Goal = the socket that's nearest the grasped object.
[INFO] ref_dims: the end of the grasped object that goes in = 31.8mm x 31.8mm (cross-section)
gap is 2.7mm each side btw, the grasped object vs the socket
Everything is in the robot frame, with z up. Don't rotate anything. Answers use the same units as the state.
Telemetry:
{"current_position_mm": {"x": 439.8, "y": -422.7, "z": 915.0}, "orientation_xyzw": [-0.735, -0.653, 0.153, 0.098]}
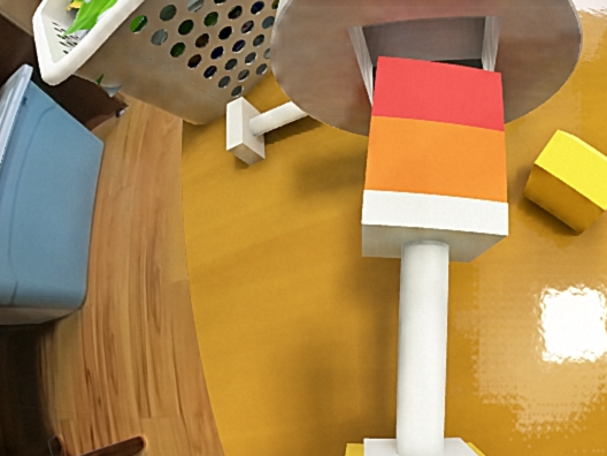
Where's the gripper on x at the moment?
439.8 mm
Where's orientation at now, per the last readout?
[-0.735, -0.653, 0.153, 0.098]
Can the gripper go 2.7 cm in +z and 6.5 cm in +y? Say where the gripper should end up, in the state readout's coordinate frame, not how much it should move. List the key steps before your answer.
Now at {"x": 439.8, "y": -422.7, "z": 915.0}
Move by {"x": 0.0, "y": 65.0, "z": 27.0}
x: 439.8 + 0.0 = 439.8
y: -422.7 + 65.0 = -357.7
z: 915.0 + 27.0 = 942.0
Final answer: {"x": 439.8, "y": -357.7, "z": 942.0}
